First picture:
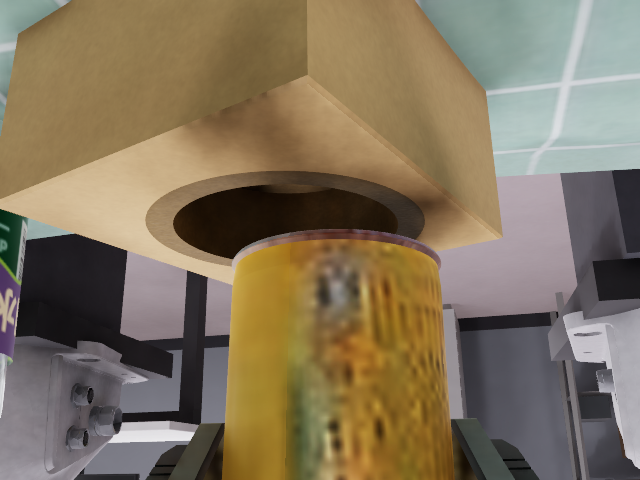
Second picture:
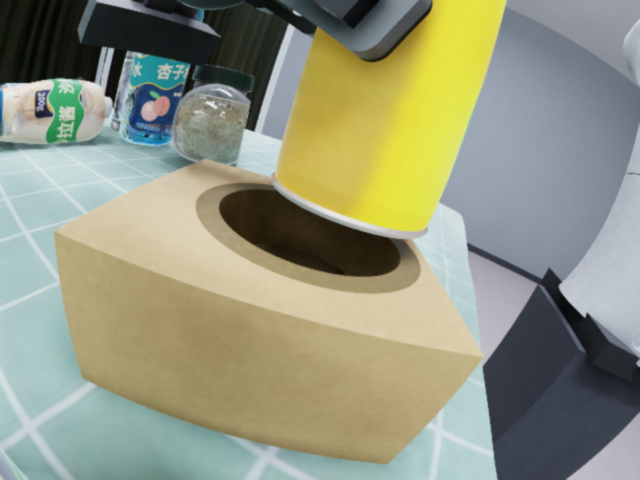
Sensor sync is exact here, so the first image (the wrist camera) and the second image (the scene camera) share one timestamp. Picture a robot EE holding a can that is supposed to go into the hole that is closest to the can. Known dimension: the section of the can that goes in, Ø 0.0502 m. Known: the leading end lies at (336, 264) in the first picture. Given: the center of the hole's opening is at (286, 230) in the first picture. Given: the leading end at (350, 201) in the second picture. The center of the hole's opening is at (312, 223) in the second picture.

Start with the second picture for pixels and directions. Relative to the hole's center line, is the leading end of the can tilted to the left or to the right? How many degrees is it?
1° right

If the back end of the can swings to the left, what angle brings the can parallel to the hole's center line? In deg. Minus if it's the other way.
-1

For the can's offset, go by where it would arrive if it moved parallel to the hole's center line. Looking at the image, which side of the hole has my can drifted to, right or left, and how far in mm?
Right, 8.3 mm

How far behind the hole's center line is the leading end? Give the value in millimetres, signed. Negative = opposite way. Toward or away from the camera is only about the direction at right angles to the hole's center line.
9.2

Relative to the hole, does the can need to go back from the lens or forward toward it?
Forward toward the lens, 9.2 mm.

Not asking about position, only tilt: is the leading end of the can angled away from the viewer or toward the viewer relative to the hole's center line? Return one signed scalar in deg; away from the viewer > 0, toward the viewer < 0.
1

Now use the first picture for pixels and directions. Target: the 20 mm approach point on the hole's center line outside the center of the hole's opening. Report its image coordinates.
(286, 311)

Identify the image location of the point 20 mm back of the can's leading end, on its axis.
(336, 346)

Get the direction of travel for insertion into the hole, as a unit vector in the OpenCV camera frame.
[-0.01, -0.94, 0.34]

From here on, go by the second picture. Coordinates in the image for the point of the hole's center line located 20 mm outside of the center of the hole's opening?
(335, 157)

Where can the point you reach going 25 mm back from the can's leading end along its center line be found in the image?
(377, 123)

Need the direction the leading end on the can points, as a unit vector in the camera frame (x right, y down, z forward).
[-0.29, 0.88, 0.38]

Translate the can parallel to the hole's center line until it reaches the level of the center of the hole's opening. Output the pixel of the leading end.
(342, 223)

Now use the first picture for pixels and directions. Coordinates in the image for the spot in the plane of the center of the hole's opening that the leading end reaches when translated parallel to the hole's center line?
(335, 234)

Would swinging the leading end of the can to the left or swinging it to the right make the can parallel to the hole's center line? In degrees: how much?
1° left
